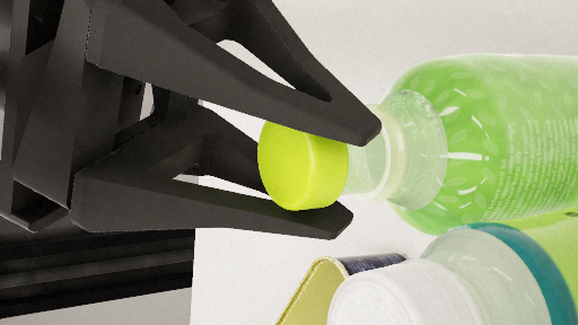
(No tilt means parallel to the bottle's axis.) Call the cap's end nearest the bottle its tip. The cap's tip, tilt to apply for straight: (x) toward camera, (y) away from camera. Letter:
x
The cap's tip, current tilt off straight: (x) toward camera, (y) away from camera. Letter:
y
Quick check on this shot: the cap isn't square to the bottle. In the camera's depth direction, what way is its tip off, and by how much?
Away from the camera, 2°
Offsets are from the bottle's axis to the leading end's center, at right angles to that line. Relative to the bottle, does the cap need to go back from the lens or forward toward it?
Back from the lens, 11.1 mm.
